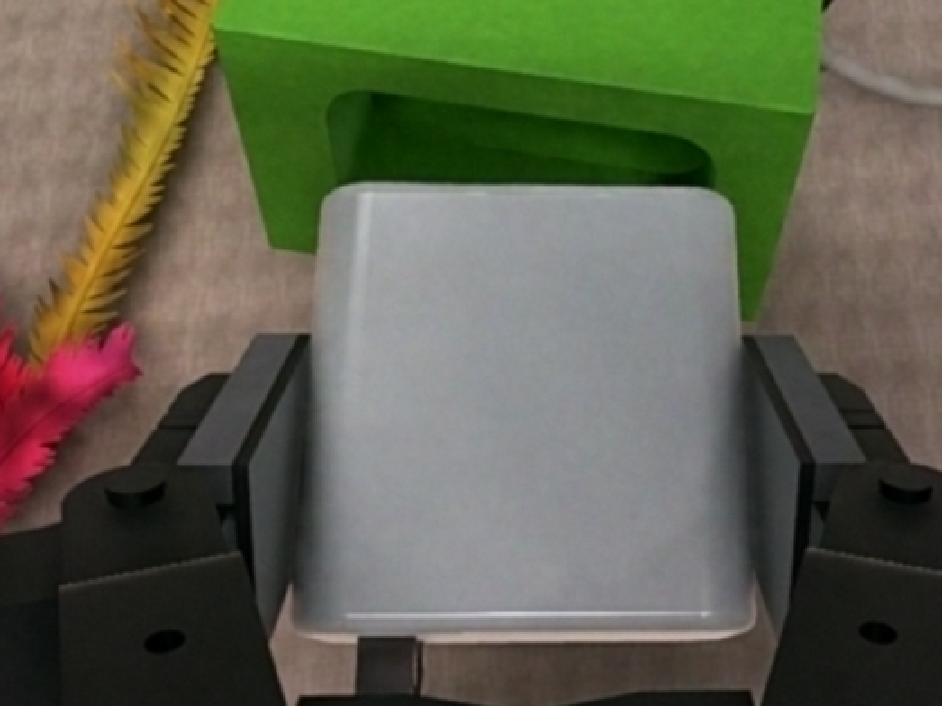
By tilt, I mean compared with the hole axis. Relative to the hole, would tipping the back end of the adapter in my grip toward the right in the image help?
No
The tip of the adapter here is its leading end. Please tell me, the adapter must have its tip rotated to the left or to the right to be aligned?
To the right.
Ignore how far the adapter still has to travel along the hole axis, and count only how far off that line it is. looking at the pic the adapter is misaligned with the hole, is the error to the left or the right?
to the right
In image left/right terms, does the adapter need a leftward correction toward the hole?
Yes
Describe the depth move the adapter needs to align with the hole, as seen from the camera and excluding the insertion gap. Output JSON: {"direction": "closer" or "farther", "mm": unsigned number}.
{"direction": "farther", "mm": 5.1}
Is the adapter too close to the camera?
Yes.
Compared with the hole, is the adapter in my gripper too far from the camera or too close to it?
It's too close to the camera.
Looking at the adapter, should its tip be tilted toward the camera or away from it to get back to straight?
away
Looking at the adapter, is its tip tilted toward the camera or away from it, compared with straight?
toward
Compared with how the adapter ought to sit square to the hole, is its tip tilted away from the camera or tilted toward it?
Toward it
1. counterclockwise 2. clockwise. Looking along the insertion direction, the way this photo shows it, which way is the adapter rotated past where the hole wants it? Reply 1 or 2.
2
